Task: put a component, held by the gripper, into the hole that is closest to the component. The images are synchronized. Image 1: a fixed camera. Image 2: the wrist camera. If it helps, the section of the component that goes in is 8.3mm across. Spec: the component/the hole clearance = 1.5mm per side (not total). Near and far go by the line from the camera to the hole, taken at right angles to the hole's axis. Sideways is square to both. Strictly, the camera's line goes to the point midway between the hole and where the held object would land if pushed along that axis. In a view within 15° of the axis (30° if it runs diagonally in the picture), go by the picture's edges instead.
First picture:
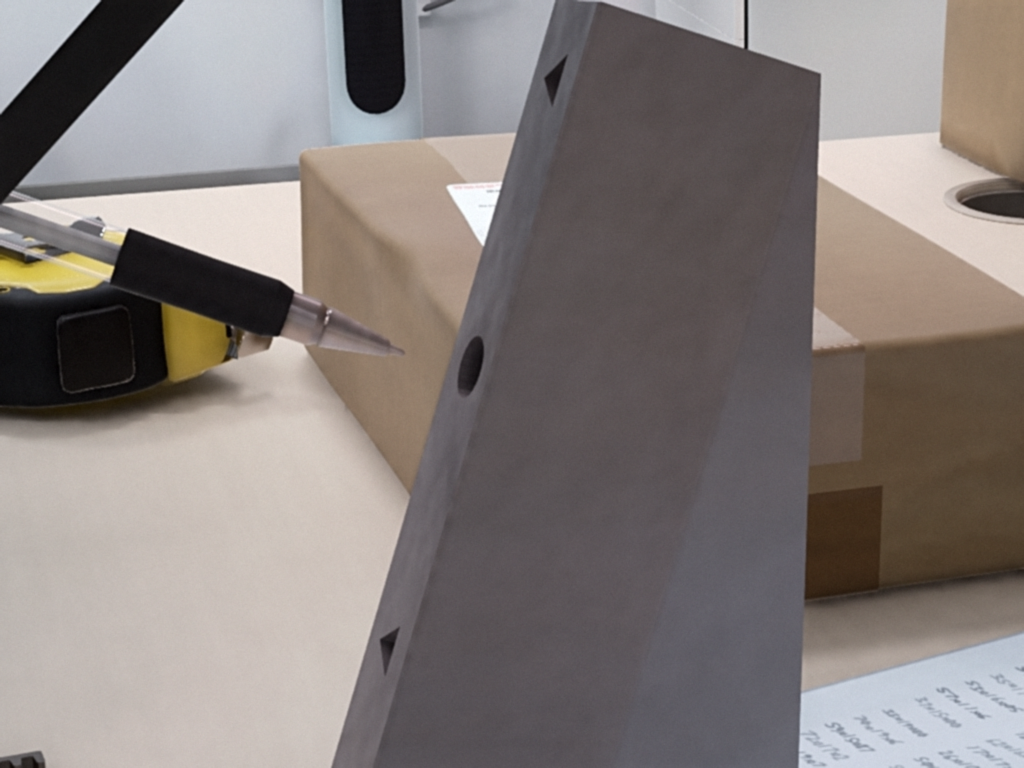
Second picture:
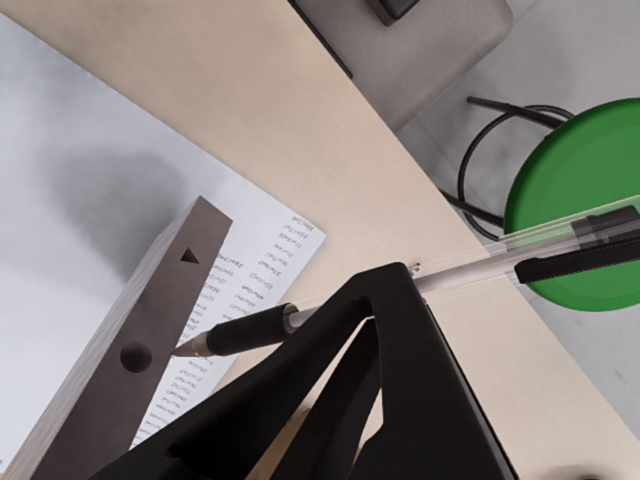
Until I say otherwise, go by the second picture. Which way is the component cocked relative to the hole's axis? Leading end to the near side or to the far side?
Near side
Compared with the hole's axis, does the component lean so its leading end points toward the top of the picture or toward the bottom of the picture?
Up
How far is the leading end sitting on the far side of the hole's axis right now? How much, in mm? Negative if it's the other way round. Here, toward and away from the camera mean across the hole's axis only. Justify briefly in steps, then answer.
The second picture: leading end at x=170, y=354, hole at x=136, y=356
The first picture: leading end at x=404, y=354, hole at x=470, y=366
Let g be the gap along the axis, d the offset away from the second picture's camera, and s the offset downward in the second picture
s ≈ 6.1 mm
In the second picture it looks 9.0 mm out along the axis: 0.52 g + 0.85 d - 0.03 s = 9.0
In the first picture it looks 12.0 mm out along the axis: 0.94 g + 0.18 d + 0.29 s = 12.0
Solving: g = 10.0 mm, d = 4.7 mm
=> 4.7
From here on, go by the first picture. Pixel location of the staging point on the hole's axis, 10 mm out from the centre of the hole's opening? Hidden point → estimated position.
x=418, y=353
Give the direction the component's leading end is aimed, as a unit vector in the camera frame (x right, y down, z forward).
[0.94, 0.32, 0.15]
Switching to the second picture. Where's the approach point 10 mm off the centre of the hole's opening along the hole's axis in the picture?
x=150, y=346
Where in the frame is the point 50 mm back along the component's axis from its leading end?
x=284, y=323
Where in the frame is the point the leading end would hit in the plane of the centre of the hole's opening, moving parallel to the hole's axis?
x=156, y=363
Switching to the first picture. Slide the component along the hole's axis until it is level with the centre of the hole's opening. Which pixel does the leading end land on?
x=455, y=367
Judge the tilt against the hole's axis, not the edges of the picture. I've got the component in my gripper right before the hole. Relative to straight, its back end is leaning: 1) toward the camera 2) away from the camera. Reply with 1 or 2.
2
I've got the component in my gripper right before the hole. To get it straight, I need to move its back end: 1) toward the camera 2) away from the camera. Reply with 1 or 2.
1
